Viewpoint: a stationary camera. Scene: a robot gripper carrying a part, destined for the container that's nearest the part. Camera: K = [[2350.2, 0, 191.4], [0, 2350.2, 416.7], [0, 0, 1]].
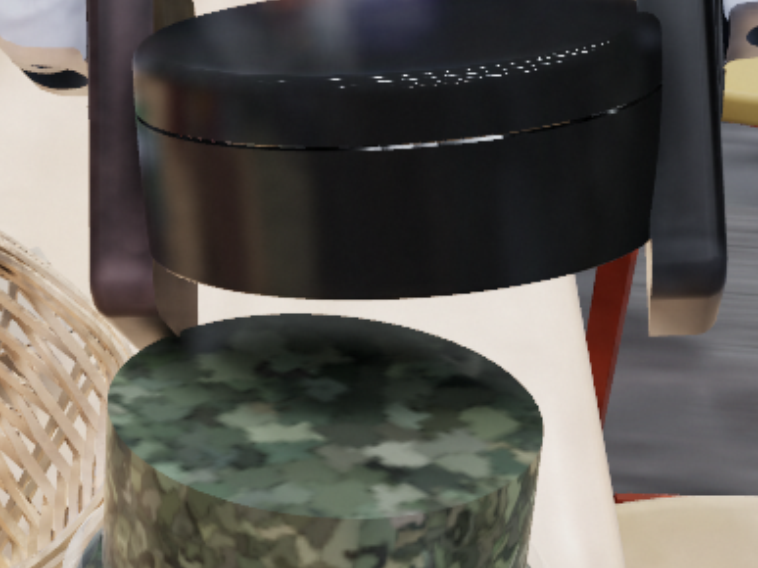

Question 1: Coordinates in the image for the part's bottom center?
x=404, y=227
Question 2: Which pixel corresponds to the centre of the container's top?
x=325, y=407
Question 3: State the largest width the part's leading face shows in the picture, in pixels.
517
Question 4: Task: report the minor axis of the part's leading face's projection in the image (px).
133
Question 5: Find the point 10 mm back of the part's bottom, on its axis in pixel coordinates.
x=398, y=125
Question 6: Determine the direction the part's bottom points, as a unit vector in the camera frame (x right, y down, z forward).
[0.08, 0.94, 0.33]
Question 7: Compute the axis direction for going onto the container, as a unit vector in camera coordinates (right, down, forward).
[-0.05, 0.88, 0.47]
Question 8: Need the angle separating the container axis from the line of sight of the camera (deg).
62
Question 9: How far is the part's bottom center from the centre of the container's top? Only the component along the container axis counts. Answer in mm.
14 mm
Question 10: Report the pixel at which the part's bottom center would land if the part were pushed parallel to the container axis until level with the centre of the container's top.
x=392, y=352
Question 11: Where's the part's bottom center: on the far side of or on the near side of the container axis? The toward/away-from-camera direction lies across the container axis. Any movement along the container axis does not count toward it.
far side
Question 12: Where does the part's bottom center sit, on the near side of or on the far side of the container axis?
far side
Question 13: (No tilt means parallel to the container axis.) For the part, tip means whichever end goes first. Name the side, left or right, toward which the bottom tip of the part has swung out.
right
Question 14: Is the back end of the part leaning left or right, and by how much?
Left, 8°
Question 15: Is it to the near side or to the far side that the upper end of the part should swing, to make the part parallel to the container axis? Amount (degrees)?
8° to the near side
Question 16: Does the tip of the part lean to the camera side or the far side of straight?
It leans to the camera side, by 8°.
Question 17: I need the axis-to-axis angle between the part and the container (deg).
12
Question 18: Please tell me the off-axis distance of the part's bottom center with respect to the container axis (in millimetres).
14
